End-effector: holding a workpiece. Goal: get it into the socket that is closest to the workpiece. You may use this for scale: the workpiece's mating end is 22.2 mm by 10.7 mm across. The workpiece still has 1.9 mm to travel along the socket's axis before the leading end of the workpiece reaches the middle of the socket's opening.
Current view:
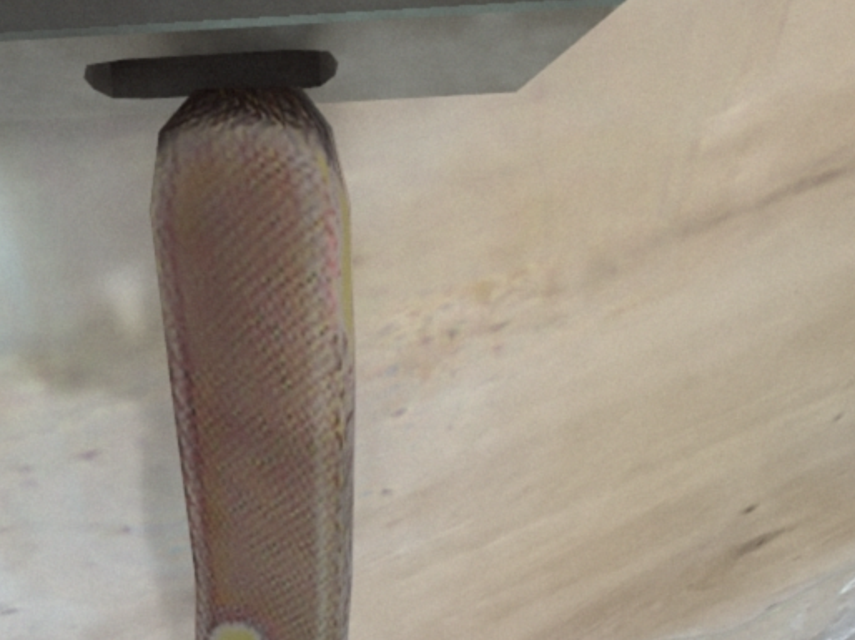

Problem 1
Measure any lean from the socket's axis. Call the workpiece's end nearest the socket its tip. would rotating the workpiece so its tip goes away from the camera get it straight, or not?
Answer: yes

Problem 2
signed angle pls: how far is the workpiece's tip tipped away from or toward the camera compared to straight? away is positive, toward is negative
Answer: -14°

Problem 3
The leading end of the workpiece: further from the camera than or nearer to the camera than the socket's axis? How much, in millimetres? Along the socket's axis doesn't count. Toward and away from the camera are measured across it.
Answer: Nearer, 2.4 mm

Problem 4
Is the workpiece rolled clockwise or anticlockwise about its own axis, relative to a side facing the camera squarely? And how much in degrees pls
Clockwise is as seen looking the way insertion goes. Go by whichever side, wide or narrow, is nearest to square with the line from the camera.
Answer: Anticlockwise, 13 degrees

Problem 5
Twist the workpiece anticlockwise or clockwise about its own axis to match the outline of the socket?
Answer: Clockwise

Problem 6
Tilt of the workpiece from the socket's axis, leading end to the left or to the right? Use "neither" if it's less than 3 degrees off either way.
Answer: neither

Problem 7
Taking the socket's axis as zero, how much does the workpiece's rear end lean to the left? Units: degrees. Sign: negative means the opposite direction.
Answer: +1
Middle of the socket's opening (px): (212, 76)
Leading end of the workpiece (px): (246, 88)
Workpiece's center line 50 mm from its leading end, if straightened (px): (273, 553)
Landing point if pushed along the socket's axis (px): (244, 68)
